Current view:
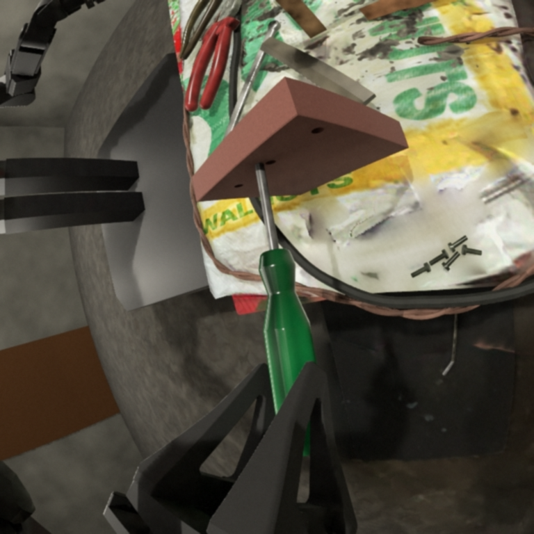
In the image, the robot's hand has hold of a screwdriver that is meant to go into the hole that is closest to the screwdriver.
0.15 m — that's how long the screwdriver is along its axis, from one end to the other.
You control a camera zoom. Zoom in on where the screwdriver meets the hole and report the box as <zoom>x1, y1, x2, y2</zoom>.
<zoom>210, 140, 310, 240</zoom>
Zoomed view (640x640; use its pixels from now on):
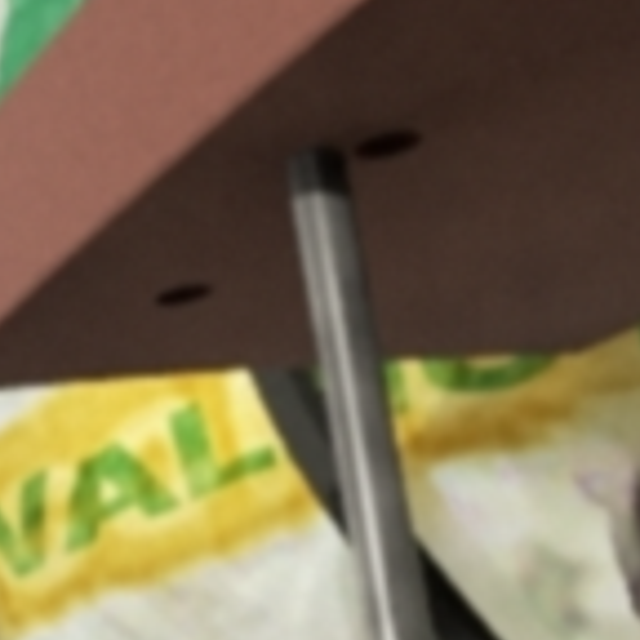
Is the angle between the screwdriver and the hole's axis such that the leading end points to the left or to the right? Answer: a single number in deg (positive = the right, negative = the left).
2
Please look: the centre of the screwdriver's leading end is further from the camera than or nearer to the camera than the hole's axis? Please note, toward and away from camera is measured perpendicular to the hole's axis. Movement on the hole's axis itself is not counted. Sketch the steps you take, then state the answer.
Leading end at (315, 158), hole at (388, 145)
Gap along the axis ≈ 0.5 mm
Pushed straight in, it lands at (313, 153)
Its miss has a component of 9.3 px nearer to the camera
Scale that way ≈ 4.02 px/mm
Offset = 9.3 / 4.02 = 2.3 mm
So: nearer
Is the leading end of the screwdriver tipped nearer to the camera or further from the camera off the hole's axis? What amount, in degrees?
11 degrees further
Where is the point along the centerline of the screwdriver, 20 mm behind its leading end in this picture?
(352, 367)
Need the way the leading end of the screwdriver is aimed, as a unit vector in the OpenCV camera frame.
[-0.16, -0.97, 0.16]
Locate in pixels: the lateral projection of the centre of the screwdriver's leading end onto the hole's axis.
(389, 150)
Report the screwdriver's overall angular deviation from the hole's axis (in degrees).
11
